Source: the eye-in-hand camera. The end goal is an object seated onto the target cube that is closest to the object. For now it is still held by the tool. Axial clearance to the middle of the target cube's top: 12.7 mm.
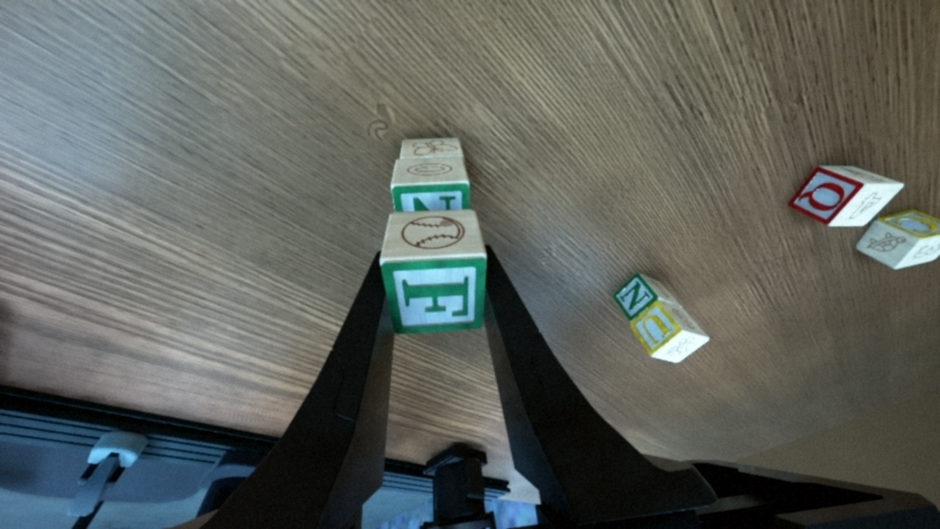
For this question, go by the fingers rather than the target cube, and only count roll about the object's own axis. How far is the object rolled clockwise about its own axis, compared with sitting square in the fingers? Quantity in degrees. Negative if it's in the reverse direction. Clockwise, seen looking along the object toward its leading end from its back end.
1
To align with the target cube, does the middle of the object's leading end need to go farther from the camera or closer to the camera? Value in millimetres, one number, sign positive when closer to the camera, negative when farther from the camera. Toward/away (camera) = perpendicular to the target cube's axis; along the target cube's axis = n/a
4
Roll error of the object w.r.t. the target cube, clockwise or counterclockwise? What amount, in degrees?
Clockwise, 1°
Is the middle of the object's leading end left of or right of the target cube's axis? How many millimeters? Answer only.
0 mm
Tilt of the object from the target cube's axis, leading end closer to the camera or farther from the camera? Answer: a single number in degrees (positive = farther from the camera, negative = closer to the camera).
1
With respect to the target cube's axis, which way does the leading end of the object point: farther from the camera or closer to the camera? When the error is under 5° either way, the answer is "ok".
ok
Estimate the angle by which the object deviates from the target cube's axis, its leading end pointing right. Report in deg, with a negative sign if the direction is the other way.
1
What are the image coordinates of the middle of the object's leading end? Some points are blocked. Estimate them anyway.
[435, 244]
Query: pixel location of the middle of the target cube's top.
[433, 219]
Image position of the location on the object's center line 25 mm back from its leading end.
[436, 289]
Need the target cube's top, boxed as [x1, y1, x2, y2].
[390, 183, 469, 250]
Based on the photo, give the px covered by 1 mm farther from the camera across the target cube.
2.2
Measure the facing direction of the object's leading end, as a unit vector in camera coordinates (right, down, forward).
[-0.10, -0.60, 0.79]
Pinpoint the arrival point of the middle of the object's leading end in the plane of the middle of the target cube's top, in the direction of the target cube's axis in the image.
[434, 227]
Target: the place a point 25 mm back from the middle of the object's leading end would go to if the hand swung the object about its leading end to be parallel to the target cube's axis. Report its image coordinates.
[437, 290]
